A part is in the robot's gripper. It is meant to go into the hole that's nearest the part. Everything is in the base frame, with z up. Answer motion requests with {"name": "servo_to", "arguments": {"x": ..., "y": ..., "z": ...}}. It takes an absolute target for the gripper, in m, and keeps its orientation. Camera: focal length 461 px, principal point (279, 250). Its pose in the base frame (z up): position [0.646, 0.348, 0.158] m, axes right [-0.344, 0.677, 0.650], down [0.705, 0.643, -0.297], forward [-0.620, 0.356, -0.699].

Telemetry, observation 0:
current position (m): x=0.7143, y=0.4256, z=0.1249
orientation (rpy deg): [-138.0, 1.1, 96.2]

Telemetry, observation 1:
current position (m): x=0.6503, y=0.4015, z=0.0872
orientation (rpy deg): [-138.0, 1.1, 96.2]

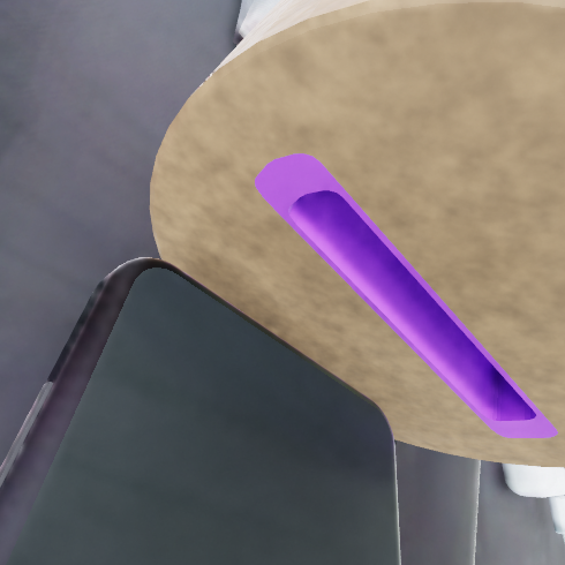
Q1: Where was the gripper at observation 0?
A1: x=0.7143, y=0.4256, z=0.1249

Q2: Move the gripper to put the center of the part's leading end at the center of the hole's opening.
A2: {"name": "servo_to", "arguments": {"x": 0.6362, "y": 0.4206, "z": 0.1088}}

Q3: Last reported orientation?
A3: [-138.0, 1.1, 96.2]

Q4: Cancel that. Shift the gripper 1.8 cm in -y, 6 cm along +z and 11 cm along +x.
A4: {"name": "servo_to", "arguments": {"x": 0.7603, "y": 0.3835, "z": 0.1472}}
